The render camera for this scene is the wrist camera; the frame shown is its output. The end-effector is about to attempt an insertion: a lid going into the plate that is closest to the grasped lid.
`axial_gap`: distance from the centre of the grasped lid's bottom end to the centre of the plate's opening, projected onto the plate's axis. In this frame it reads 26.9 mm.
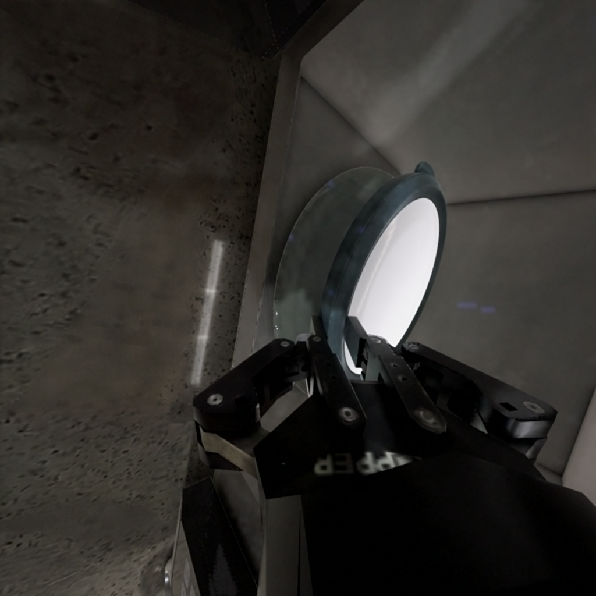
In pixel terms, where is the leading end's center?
(387, 286)
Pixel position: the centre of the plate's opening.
(368, 292)
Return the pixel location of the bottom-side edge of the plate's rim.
(345, 388)
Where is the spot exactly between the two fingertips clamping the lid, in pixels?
(332, 327)
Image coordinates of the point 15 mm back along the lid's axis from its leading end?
(401, 291)
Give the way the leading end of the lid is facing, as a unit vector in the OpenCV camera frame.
[-0.68, -0.34, 0.65]
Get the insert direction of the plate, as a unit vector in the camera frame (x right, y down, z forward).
[-0.63, -0.21, 0.74]
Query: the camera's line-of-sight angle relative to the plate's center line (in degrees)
59°
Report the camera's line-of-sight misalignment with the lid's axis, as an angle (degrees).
69°
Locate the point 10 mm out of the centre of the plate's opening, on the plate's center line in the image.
(375, 294)
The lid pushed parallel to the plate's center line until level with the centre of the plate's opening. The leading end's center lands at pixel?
(366, 282)
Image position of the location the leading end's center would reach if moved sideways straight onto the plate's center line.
(389, 297)
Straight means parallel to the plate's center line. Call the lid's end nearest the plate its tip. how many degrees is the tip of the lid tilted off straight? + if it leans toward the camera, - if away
+6°
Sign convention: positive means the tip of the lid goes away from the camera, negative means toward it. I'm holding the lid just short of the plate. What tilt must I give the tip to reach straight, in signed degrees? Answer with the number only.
6
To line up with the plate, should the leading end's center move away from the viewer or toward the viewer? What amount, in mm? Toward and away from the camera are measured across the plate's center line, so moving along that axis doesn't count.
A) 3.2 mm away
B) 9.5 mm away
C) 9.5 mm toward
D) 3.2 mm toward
B
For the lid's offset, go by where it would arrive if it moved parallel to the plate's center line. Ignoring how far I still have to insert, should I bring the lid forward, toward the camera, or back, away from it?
I should bring it back.
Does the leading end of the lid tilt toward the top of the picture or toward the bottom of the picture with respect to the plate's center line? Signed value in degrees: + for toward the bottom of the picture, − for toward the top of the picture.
-7
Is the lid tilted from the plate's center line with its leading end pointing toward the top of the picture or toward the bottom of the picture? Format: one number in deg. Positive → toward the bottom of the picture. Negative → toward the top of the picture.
-7
